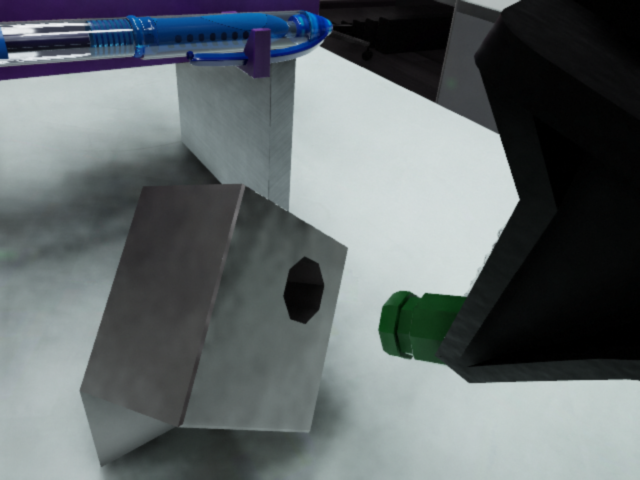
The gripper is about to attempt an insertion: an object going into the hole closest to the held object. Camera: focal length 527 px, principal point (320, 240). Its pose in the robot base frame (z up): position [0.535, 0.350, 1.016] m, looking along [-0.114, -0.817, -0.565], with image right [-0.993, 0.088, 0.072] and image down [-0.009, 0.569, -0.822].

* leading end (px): (392, 323)
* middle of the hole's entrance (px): (304, 290)
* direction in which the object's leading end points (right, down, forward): [-0.81, -0.03, 0.58]
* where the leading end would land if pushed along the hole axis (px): (316, 312)
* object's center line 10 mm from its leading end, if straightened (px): (427, 328)
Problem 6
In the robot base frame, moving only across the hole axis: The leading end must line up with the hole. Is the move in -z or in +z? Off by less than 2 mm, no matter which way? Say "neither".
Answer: +z
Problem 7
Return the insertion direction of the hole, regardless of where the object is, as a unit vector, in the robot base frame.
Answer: [0.75, -0.57, -0.35]
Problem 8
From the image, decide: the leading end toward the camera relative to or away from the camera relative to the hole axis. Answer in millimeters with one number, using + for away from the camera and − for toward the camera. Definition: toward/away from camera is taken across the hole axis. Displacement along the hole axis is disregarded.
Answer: 7
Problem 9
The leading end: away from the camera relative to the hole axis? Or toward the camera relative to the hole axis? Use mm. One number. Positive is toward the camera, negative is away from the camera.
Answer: -7
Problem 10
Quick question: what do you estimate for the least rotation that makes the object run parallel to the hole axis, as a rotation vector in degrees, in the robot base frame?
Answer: [-1, -1, 0]
